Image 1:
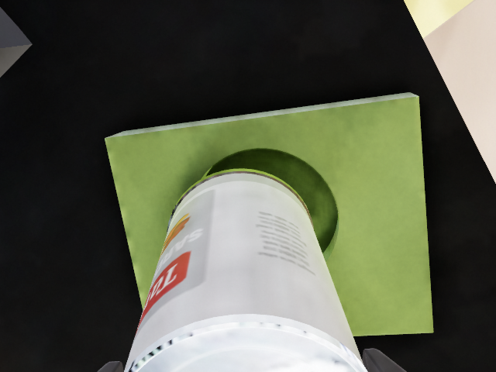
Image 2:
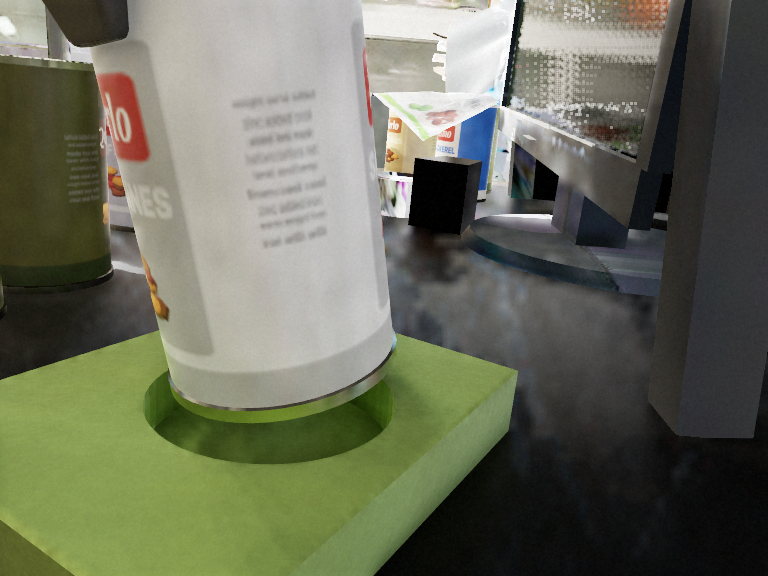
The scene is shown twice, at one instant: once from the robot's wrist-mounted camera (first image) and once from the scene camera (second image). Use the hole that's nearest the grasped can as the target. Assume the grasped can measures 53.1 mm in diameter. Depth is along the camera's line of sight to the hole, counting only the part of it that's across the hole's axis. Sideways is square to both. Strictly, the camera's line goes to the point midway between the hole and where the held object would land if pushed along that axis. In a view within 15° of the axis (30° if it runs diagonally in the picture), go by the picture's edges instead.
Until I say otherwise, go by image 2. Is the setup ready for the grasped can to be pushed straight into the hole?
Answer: Not yet. Tilt the grasped can's tail end 11° to the right and 4° further from the camera, pivoting on its leading end. Move the grasped can 2 mm to the left and 8 mm nearer to the camera. Then push it straight in.
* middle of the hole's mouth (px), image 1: (262, 222)
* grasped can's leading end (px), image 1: (240, 238)
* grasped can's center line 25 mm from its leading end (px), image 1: (241, 272)
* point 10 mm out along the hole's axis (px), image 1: (258, 231)
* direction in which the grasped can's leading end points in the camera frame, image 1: [-0.03, -0.34, 0.94]
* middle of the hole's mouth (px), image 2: (273, 394)
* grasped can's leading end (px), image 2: (285, 358)
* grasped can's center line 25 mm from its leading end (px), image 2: (269, 259)
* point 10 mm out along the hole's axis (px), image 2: (275, 354)
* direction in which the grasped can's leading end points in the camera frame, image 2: [0.09, 0.92, 0.37]
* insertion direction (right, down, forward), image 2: [-0.09, 0.95, 0.29]
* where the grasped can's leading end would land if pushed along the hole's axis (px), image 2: (284, 378)
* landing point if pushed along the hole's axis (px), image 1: (243, 232)
